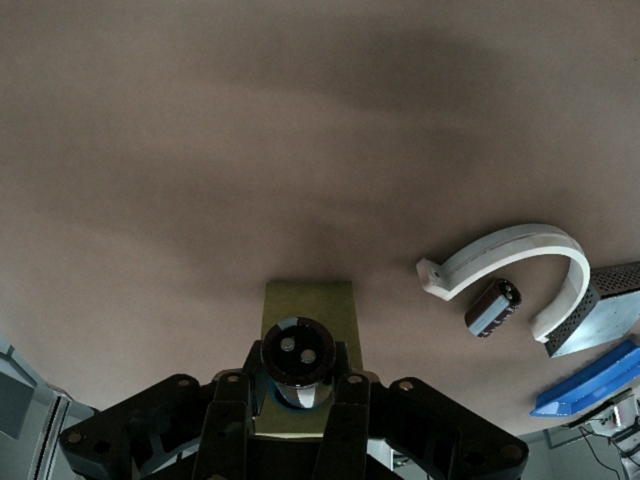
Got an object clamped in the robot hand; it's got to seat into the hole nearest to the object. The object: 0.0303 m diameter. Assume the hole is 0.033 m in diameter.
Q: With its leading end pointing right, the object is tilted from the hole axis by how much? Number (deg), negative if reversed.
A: 2
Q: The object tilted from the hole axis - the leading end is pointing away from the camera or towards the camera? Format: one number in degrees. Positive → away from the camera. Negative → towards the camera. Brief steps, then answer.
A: Leading end at [305, 382]
50 mm back along its center line: [299, 357]
If it were straight, that would be at [301, 338]
The difference has a component of 17.5 px towards the camera
At about 1.97 px/mm, that's 17.5 / 1.97 = 8.9 mm
Its rear end leans asin(8.9 / 50) = 10° that way, so its leading end points away from the camera
Answer: 10
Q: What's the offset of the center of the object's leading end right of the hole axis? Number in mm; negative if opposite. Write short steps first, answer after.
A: Leading end at [305, 382], hole at [299, 383]
Gap along the axis ≈ 3.1 mm
Pushed straight in, it lands at [306, 384]
Its miss has a component of 6.2 px right
Scale that way ≈ 1.73 px/mm
Offset = 6.2 / 1.73 = 3.6 mm
Answer: 3.6
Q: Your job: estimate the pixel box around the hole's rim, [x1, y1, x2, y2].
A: [271, 358, 328, 409]
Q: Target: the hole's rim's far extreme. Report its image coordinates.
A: [297, 359]
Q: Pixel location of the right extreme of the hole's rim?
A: [328, 380]
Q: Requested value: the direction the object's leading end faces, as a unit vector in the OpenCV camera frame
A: [0.01, 0.62, 0.79]
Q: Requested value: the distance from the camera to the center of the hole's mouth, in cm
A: 19.2 cm
